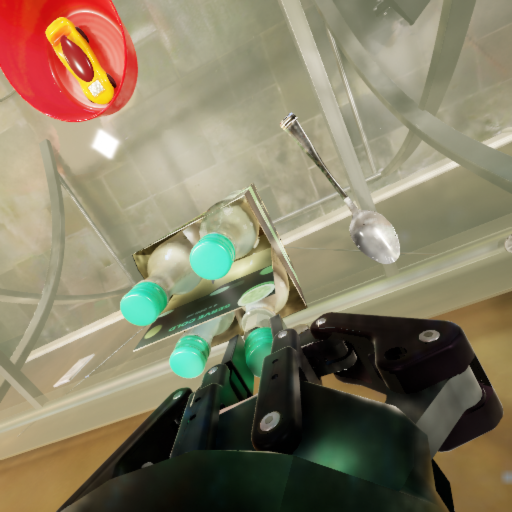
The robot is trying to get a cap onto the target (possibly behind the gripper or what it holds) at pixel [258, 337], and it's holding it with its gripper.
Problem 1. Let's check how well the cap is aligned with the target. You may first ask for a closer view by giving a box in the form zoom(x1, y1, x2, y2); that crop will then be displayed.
zoom(230, 300, 330, 400)
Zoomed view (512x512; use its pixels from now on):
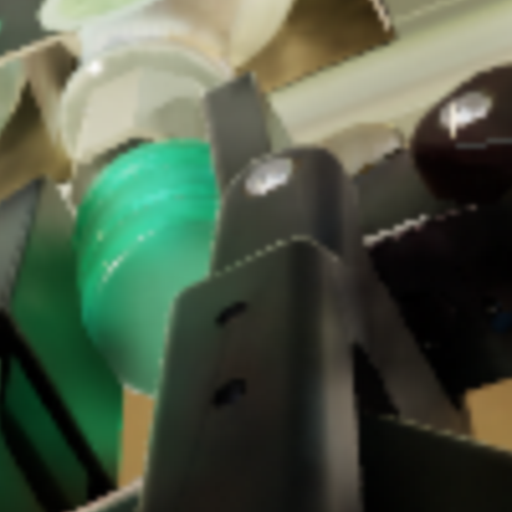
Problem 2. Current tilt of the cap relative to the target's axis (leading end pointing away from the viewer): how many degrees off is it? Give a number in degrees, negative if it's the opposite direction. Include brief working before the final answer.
Leading end at [174, 226]
10 mm back along its center line: [184, 277]
If it were straight, that would be at [171, 282]
The difference has a component of 5.2 px toward the viewer
At about 6.86 px/mm, that's 5.2 / 6.86 = 0.8 mm
Its rear end leans asin(0.8 / 10) = 5° that way, so its leading end points away from the viewer
So: +5
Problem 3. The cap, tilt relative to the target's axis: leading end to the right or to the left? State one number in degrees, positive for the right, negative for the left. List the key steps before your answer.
Leading end at [174, 226]
10 mm back along its center line: [184, 277]
If it were straight, that would be at [171, 282]
The difference has a component of 12.9 px to the right
At about 8.52 px/mm, that's 12.9 / 8.52 = 1.5 mm
Its rear end leans asin(1.5 / 10) = 9° that way, so its leading end points to the left
So: -9
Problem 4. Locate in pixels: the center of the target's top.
[145, 194]
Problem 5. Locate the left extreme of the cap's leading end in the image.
[72, 226]
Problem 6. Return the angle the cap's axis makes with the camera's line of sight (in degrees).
36°
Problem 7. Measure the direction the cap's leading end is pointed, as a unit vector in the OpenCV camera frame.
[-0.09, -0.28, 0.96]
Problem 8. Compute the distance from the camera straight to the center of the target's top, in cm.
17.9 cm
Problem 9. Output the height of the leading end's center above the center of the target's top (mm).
5.1 mm
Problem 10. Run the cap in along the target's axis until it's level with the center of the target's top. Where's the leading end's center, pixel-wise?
[176, 200]
